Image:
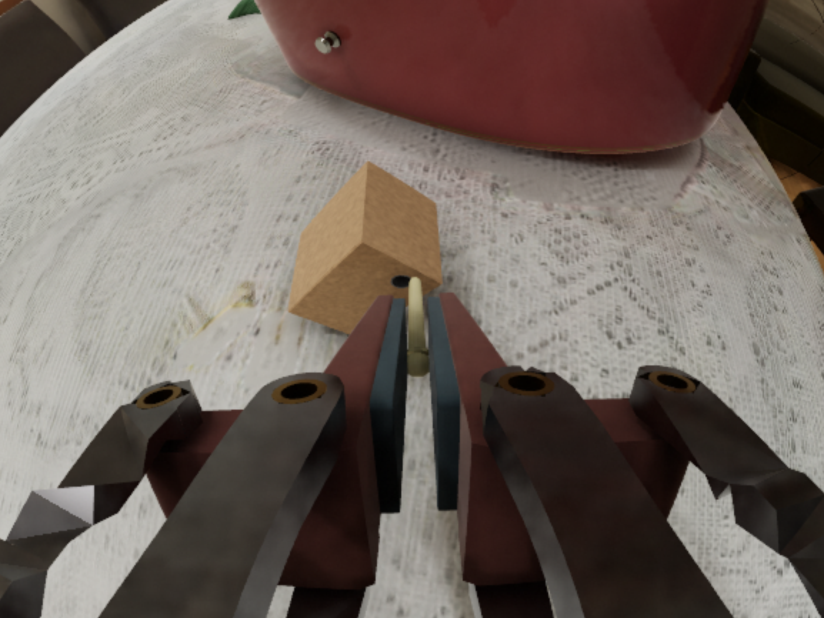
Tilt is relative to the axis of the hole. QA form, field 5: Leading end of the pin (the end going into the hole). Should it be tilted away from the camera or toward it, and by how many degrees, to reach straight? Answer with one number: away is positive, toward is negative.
7°
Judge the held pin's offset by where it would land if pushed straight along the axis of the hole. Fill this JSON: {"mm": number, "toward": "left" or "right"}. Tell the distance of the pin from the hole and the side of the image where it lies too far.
{"mm": 4.0, "toward": "right"}
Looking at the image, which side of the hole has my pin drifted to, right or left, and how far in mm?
Right, 4.0 mm
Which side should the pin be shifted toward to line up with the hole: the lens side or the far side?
the far side
